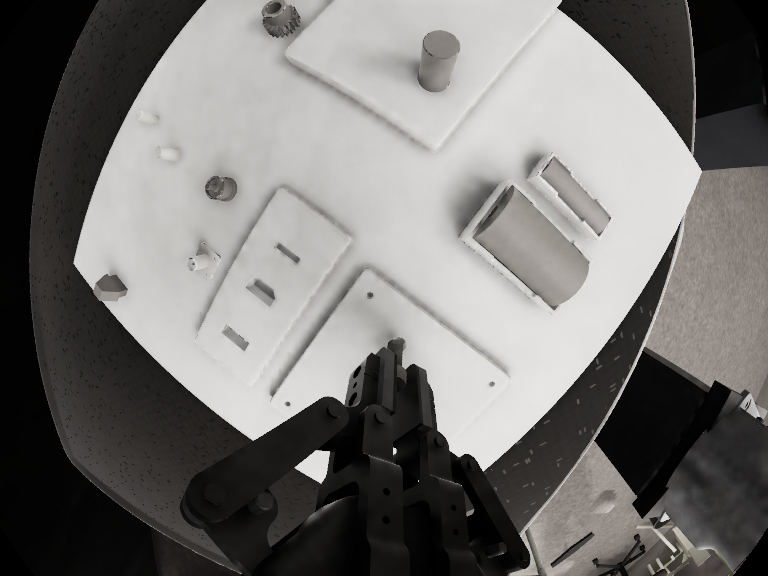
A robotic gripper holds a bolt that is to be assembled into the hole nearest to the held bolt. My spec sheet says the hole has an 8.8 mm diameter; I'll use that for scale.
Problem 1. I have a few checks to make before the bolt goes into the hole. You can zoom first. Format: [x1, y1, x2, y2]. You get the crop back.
[350, 300, 450, 400]
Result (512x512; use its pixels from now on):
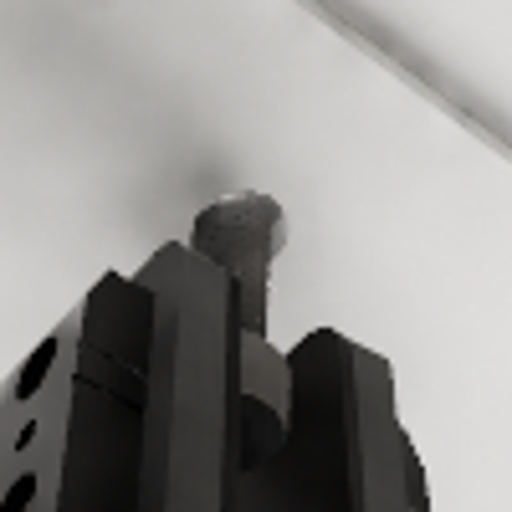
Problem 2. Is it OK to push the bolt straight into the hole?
Not yet. Swing the bolt's rear end 21° to the near side, pivoting on its leading end. Shift the bolt 0.0015 m right and 0.0027 m to the far side. Then slide it straight in.
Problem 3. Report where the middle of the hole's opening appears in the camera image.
[245, 229]
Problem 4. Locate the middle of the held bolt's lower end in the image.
[231, 227]
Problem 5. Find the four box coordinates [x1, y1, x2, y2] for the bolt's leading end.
[192, 198, 271, 255]
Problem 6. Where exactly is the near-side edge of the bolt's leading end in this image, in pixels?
[232, 197]
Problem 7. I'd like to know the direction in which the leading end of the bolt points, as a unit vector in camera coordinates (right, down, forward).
[0.07, -0.54, 0.84]
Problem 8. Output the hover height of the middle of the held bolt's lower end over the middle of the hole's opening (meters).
0.0061 m
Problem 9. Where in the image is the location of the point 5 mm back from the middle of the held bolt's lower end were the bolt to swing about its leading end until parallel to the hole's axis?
[230, 245]
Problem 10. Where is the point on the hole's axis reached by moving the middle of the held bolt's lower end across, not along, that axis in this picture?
[245, 251]
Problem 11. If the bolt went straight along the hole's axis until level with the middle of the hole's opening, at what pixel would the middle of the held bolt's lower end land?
[232, 206]
